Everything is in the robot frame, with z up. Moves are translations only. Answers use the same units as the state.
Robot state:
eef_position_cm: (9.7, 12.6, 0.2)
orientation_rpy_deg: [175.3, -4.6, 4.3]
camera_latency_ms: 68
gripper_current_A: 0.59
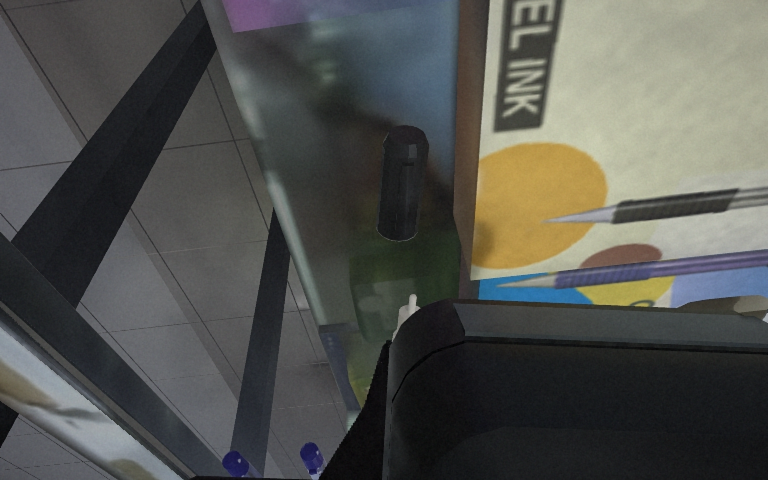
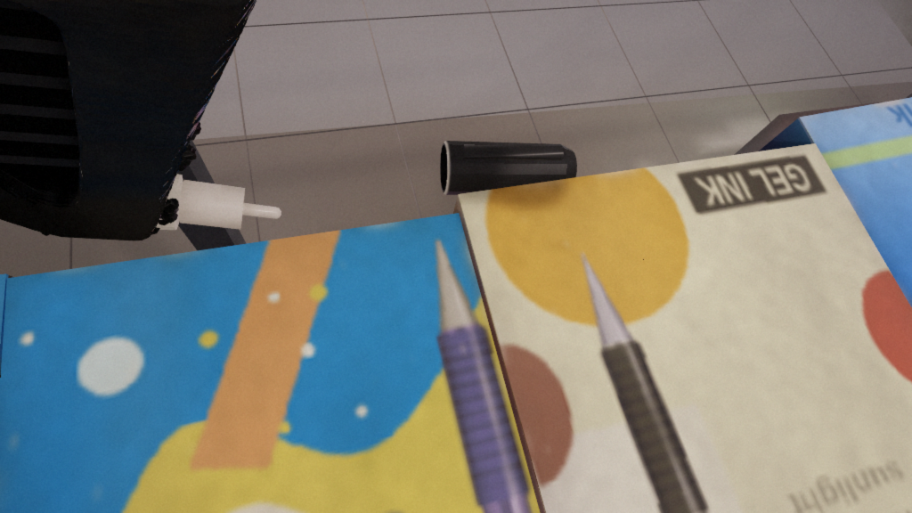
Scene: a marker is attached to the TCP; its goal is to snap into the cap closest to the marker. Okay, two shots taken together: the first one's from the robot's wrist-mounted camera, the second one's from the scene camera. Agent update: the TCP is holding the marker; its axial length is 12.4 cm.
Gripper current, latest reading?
0.59 A
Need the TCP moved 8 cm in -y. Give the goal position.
(9.7, 4.6, 0.2)
